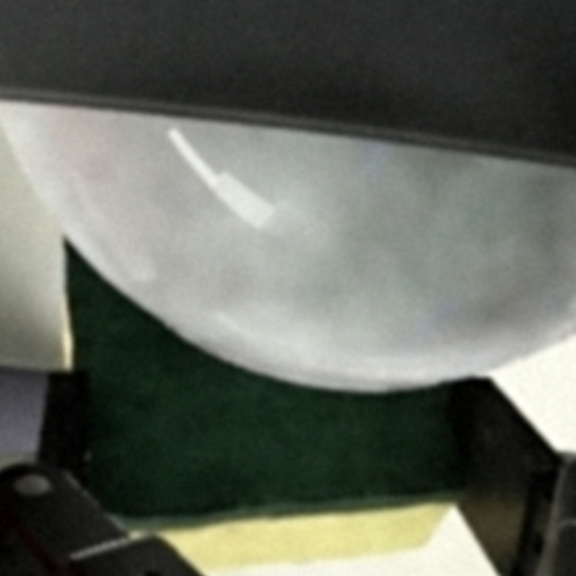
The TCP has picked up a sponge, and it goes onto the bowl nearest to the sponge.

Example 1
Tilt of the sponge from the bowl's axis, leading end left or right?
right
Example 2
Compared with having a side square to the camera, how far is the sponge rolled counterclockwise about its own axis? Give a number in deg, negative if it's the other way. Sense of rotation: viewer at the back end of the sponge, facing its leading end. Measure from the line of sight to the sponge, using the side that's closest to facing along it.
-21
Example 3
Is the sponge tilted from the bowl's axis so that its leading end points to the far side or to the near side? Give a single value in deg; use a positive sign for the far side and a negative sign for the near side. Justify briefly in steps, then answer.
Leading end at (259, 323)
20 mm back along its center line: (243, 388)
If it were straight, that would be at (243, 408)
The difference has a component of 16.0 px to the far side
At about 2.9 px/mm, that's 16.0 / 2.9 = 5.5 mm
Its back end leans asin(5.5 / 20) = 16° that way, so its leading end points to the near side
Final answer: -16
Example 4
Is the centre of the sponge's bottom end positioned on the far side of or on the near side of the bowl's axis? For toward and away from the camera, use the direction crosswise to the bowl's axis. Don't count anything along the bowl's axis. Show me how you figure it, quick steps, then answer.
Leading end at (259, 323), bowl at (315, 276)
Gap along the axis ≈ 18.7 mm
Pushed straight on, it lands at (276, 234)
Its miss has a component of 33.5 px to the far side
Scale that way ≈ 2.6 px/mm
Offset = 33.5 / 2.6 = 12.9 mm
Final answer: far side
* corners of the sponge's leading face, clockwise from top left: (60, 189), (380, 188), (496, 486), (80, 516)
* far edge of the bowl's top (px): (326, 201)
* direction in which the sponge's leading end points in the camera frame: [0.04, -0.70, -0.71]
